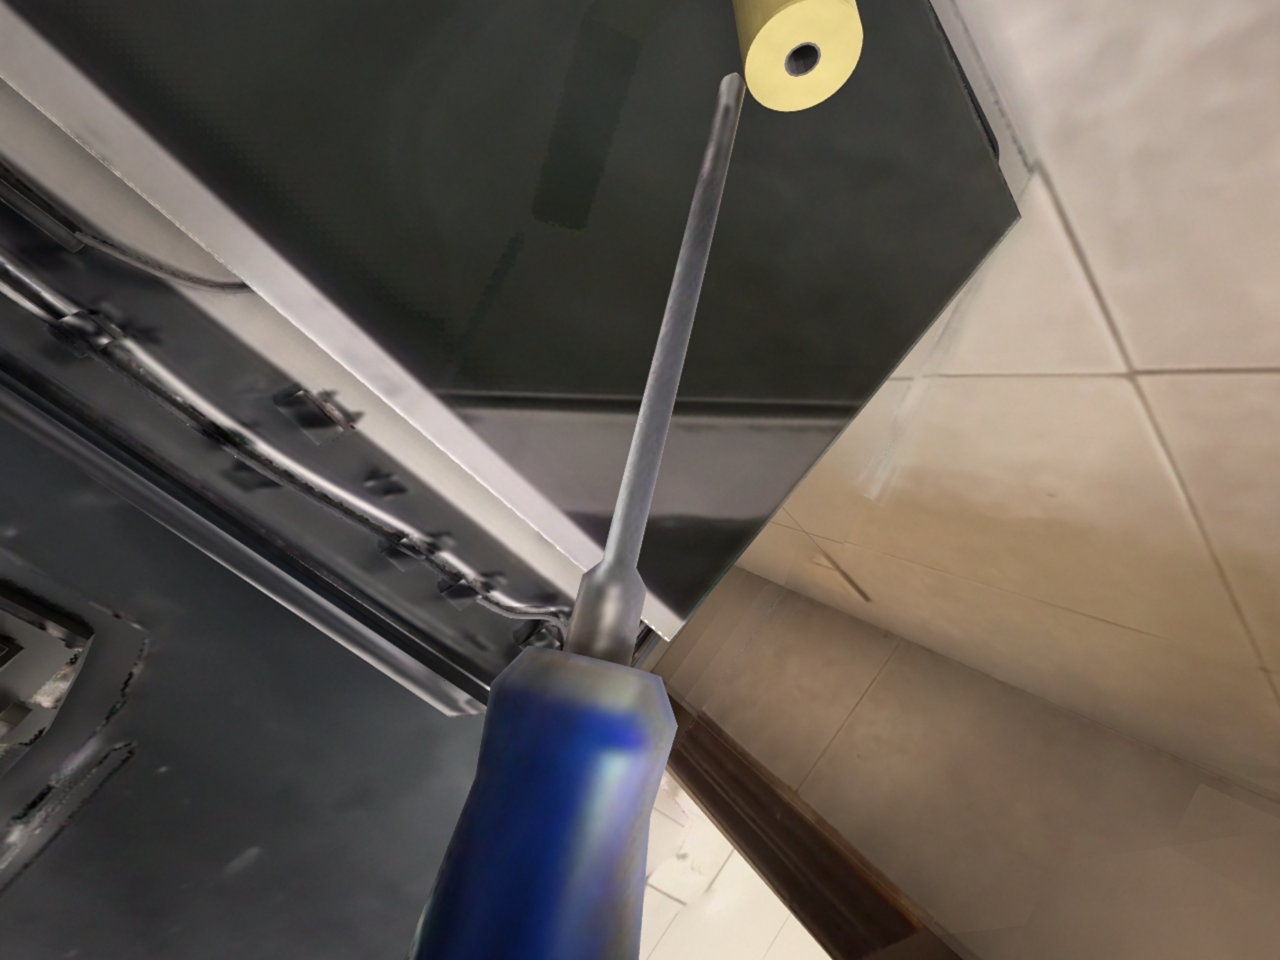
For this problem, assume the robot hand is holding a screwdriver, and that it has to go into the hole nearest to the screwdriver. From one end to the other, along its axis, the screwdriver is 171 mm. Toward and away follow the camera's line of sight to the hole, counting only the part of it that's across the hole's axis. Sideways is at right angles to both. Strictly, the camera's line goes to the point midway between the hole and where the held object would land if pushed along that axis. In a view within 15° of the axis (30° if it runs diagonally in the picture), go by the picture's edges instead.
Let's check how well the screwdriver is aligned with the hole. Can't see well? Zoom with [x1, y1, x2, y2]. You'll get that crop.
[530, 0, 830, 300]
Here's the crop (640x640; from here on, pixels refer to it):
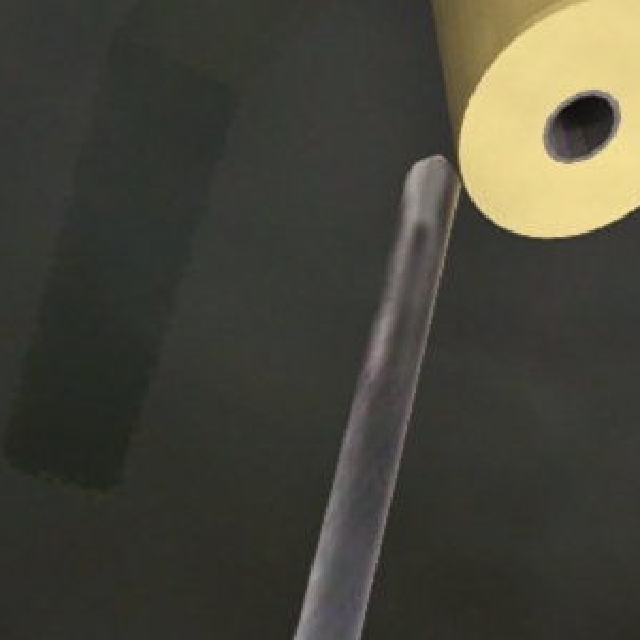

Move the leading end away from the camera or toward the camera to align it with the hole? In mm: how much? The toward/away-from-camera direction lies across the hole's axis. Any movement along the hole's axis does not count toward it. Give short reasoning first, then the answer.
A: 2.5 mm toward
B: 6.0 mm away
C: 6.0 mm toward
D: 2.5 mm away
Leading end at (439, 155), hole at (581, 127)
Gap along the axis ≈ 5.2 mm
Pushed straight in, it lands at (431, 102)
Its miss has a component of 78.3 px toward the camera
Scale that way ≈ 13.01 px/mm
Offset = 78.3 / 13.01 = 6.0 mm
So: B

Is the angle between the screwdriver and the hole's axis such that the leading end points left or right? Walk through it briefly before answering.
Leading end at (439, 155)
30 mm back along its center line: (365, 491)
If it were straight, that would be at (491, 504)
The difference has a component of 118.2 px left
At about 16.67 px/mm, that's 118.2 / 16.67 = 7.1 mm
Its rear end leans asin(7.1 / 30) = 14° that way, so its leading end points right
So: right

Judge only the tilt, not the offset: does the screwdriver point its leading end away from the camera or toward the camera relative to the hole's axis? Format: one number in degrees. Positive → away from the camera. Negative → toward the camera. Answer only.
6
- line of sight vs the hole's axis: 39 degrees
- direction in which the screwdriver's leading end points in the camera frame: [0.20, -0.92, 0.34]
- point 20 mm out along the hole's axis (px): (624, 339)
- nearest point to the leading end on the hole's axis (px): (591, 179)
